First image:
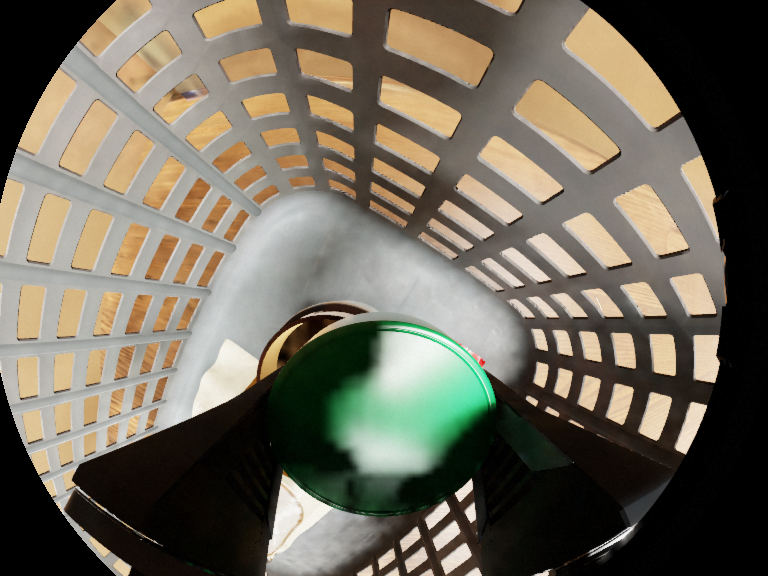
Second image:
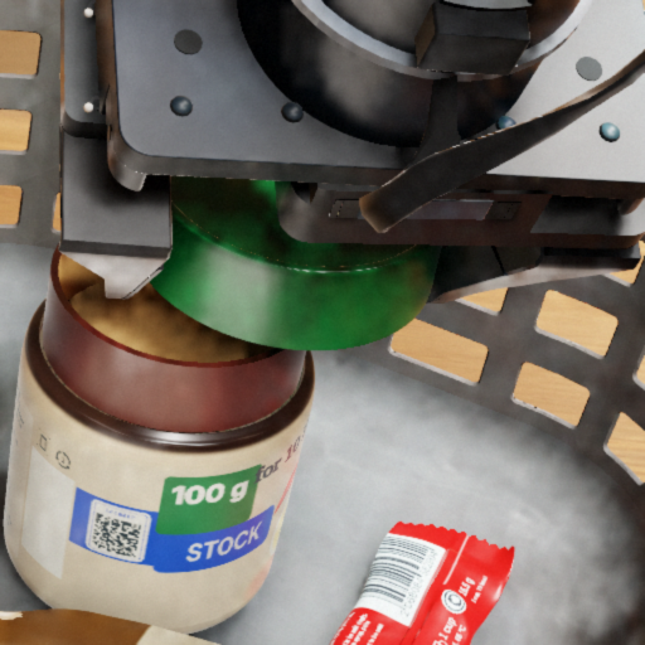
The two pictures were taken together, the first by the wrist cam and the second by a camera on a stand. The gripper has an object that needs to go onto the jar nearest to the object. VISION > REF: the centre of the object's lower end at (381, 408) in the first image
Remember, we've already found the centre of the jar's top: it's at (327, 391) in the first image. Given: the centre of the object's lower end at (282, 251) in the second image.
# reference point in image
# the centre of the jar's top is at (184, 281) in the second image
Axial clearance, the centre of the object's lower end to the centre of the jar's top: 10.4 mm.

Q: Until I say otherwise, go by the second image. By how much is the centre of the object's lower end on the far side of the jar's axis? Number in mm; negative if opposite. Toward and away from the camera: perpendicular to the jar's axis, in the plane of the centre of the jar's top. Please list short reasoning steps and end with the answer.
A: The second image: leading end at (282, 251), jar at (184, 281)
The first image: leading end at (381, 408), jar at (327, 391)
Let g be the gap along the axis, d the offset away from the second image's camera, and s the offset to the right in the second image
s ≈ 19.8 mm
In the second image it looks 10.3 mm out along the axis: 0.8 g + 0.6 d - 0.02 s = 10.3
In the first image it looks -2.3 mm out along the axis: 0.39 g - 0.91 d - 0.15 s = -2.3
Solving: g = 10.5 mm, d = 3.8 mm
Final answer: 3.8
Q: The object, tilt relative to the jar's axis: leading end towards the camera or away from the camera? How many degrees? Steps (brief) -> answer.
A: If it were straight, the object would be seen about 55° from end-on
It's seen about 54° from end-on
Its rear end leans 55 - 54 = 1° towards the camera, so its leading end points away from the camera
Final answer: Away, 1°
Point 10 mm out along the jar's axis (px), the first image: (322, 401)
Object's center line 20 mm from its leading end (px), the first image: (382, 438)
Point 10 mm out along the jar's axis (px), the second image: (191, 244)
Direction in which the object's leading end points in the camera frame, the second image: [-0.18, 0.76, 0.62]
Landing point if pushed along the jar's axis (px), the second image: (274, 288)
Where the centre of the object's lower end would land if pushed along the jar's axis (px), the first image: (380, 397)
